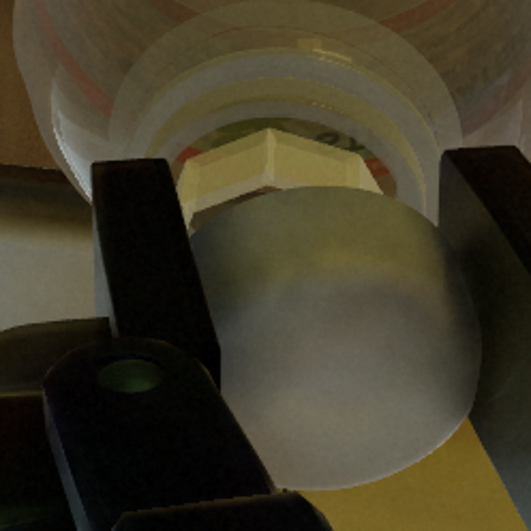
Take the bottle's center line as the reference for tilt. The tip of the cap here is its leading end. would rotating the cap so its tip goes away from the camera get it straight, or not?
yes

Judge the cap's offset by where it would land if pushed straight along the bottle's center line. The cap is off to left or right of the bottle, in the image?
Right

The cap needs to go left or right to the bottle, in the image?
Left

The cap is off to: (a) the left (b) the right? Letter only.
b

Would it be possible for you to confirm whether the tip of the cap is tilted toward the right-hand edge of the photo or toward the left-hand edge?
It is tilted toward the left-hand edge.

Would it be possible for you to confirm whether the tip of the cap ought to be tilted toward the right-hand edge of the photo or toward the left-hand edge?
It ought to be tilted toward the right-hand edge.

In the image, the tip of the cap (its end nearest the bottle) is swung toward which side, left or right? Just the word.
left

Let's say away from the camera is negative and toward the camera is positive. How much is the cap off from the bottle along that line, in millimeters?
+0.6 mm

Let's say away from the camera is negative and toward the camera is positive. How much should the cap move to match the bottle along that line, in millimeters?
-0.6 mm

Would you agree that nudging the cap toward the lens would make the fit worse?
Yes
